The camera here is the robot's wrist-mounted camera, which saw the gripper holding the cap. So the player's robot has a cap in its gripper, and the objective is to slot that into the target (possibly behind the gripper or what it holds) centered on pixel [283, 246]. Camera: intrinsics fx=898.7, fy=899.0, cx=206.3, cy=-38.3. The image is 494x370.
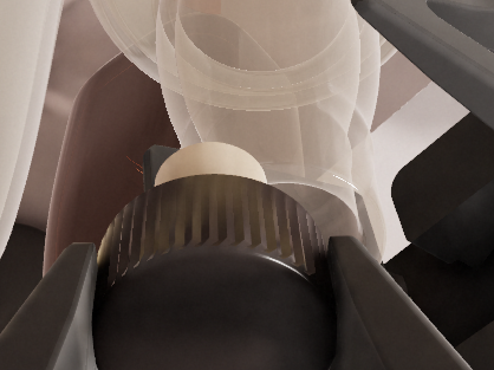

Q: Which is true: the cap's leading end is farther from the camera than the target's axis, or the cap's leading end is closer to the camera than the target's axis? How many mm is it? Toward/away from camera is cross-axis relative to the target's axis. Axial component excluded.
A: closer, 13 mm
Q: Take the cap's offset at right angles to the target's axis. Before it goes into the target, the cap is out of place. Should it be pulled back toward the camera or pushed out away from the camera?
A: Pushed out
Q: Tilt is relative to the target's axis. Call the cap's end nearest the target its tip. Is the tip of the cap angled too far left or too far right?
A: Too far left
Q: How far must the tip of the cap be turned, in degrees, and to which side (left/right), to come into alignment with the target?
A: 2 degrees, right
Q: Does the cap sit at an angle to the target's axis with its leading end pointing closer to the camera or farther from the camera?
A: farther
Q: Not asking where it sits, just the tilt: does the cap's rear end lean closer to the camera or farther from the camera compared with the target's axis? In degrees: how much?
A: closer, 2 degrees
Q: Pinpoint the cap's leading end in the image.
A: (210, 183)
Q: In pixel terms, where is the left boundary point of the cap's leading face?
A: (154, 185)
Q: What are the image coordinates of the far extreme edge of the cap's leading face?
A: (213, 226)
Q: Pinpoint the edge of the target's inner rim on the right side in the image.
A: (363, 243)
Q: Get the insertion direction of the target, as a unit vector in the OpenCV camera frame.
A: [0.01, -0.46, 0.89]
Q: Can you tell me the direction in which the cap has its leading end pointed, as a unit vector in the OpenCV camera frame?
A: [-0.01, -0.43, 0.90]
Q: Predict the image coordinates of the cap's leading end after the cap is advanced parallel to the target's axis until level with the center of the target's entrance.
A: (210, 178)
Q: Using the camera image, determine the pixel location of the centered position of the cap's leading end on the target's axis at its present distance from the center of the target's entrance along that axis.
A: (284, 251)
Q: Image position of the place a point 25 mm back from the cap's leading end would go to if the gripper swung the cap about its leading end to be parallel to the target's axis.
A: (208, 333)
